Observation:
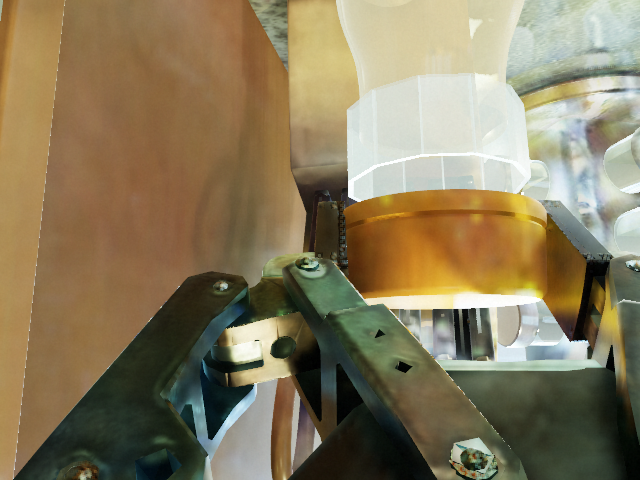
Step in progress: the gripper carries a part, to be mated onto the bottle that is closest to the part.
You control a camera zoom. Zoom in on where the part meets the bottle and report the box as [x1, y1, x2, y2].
[280, 40, 640, 400]
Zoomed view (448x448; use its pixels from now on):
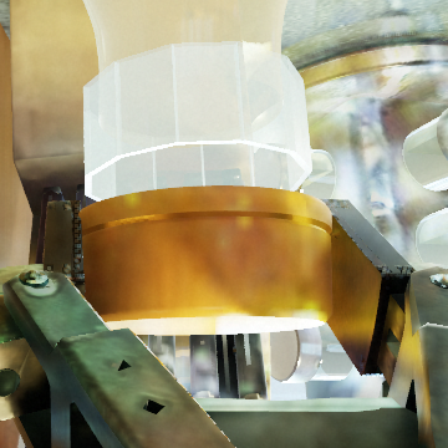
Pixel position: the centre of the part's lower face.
(197, 217)
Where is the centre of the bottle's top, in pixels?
(193, 184)
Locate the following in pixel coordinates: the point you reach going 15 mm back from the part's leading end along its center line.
(199, 286)
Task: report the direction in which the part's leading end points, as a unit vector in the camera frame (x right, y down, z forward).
[0.01, -0.98, 0.19]
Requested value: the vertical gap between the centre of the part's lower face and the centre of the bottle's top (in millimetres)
6.6 mm
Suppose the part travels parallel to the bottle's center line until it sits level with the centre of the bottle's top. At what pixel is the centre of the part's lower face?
(195, 188)
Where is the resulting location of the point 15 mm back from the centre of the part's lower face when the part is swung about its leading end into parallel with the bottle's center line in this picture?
(202, 285)
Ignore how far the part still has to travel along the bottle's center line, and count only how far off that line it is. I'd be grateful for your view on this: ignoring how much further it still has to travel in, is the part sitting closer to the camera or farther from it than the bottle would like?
farther
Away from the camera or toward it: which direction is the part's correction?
Toward the camera.
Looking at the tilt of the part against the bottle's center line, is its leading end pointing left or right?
right
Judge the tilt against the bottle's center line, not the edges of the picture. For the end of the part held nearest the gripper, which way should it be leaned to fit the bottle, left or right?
right
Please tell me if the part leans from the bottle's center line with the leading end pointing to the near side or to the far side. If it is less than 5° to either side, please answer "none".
none
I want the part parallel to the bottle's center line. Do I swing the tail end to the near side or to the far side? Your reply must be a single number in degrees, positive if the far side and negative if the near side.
-3
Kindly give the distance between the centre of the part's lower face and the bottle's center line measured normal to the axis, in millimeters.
3.3 mm
